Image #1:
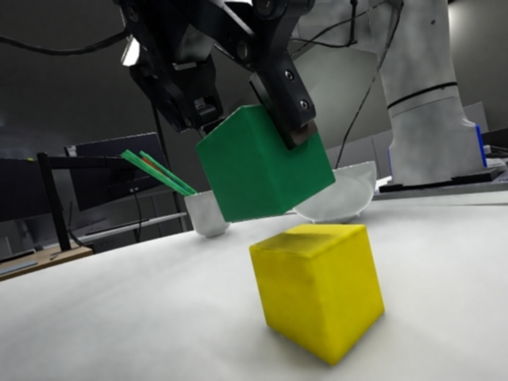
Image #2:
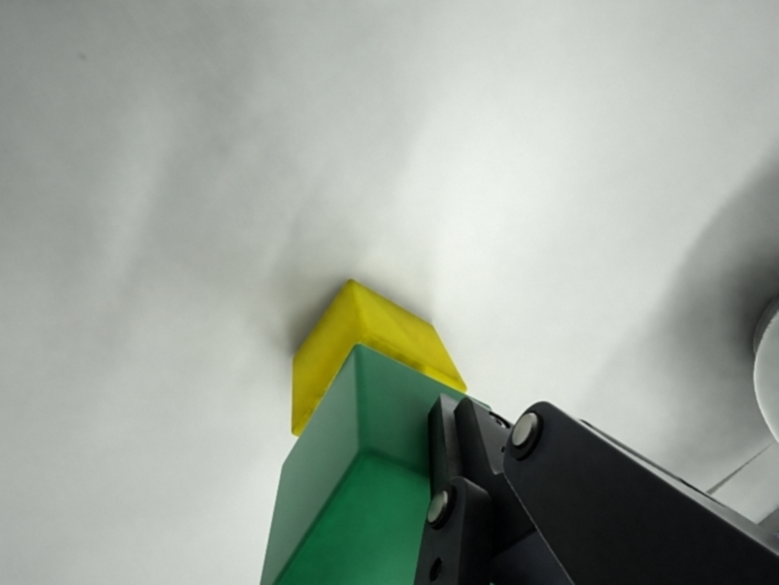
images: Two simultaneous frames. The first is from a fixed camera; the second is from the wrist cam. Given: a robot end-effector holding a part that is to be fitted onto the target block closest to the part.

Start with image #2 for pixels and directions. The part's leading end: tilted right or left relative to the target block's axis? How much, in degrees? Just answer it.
Right, 4°
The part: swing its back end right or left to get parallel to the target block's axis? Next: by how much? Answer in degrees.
Right, 4°
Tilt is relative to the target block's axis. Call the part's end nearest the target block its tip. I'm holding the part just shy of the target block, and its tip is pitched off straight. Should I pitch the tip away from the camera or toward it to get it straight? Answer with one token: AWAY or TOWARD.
TOWARD
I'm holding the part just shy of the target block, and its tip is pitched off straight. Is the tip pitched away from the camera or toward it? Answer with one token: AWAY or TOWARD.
AWAY
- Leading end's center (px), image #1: [279, 203]
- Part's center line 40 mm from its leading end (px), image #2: [401, 541]
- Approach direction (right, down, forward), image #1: [0.23, 0.97, 0.01]
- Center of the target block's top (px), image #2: [381, 412]
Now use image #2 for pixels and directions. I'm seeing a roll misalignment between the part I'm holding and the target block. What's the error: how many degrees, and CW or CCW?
5° CCW
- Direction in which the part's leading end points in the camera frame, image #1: [0.36, 0.93, 0.05]
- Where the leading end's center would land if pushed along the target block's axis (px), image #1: [287, 238]
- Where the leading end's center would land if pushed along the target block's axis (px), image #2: [375, 393]
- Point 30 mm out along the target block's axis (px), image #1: [292, 185]
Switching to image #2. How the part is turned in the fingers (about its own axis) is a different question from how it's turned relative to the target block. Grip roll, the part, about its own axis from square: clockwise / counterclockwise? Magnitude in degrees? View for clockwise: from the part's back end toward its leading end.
Counterclockwise, 1°
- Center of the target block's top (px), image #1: [304, 235]
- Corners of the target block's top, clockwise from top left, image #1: [246, 246], [301, 223], [366, 223], [308, 256]
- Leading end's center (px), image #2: [386, 434]
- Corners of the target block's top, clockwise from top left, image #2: [364, 334], [470, 390], [395, 476], [289, 435]
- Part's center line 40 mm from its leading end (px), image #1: [254, 138]
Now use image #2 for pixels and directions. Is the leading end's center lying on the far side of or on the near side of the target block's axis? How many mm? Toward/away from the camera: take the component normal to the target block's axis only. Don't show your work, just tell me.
Near side, 9.5 mm
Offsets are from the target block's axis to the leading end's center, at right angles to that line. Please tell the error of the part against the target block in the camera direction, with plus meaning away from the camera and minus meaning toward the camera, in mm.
-9.5 mm
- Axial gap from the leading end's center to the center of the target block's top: 21.3 mm
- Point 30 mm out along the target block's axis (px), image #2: [397, 476]
